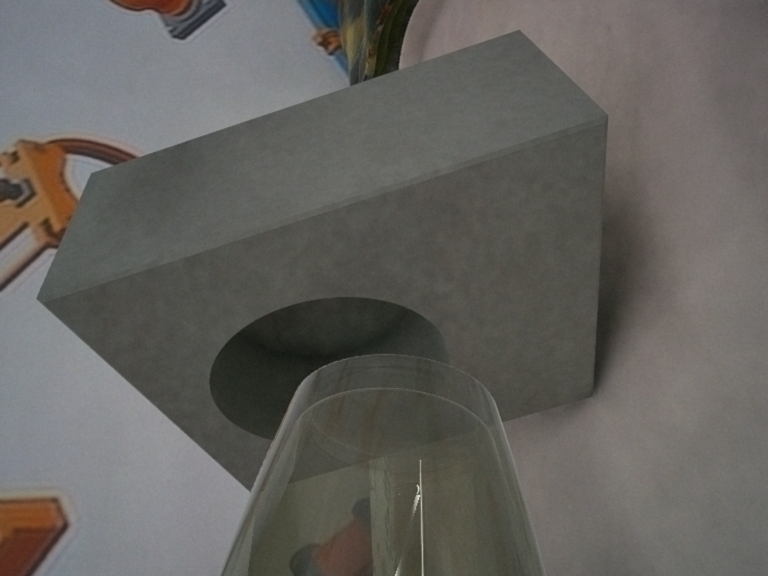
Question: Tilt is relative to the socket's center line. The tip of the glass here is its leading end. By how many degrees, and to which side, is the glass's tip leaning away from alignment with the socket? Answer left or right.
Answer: 13.7 degrees, right
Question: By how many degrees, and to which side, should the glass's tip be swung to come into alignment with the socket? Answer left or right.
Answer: 13.7 degrees, left
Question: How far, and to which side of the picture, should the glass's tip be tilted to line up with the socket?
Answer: 13.7° to the left
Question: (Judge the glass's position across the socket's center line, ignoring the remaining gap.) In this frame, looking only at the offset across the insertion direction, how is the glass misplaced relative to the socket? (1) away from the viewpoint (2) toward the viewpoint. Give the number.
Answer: 2
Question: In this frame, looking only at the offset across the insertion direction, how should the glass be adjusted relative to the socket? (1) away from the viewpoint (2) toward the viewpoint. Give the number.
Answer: 1
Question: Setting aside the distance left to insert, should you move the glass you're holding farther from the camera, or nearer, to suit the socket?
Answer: Farther
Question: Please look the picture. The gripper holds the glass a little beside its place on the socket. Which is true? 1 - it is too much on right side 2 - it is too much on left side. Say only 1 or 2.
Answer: 1
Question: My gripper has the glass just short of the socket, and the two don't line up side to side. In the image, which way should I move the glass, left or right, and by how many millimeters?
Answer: Left, 15.5 mm
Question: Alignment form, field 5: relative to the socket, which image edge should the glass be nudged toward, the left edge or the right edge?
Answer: Left edge
